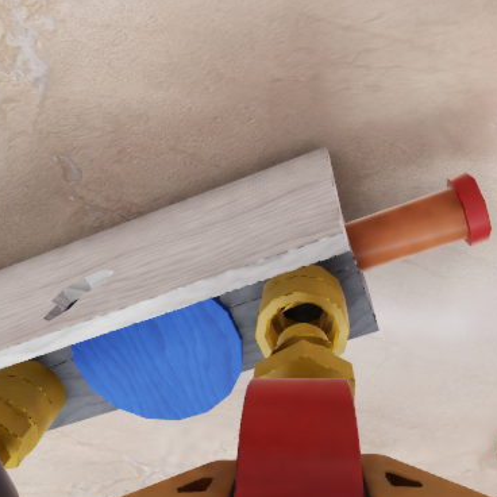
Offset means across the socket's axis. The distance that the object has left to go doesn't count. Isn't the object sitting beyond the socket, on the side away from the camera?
No
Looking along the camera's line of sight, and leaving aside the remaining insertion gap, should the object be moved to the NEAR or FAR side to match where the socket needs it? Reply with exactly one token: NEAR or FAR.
FAR
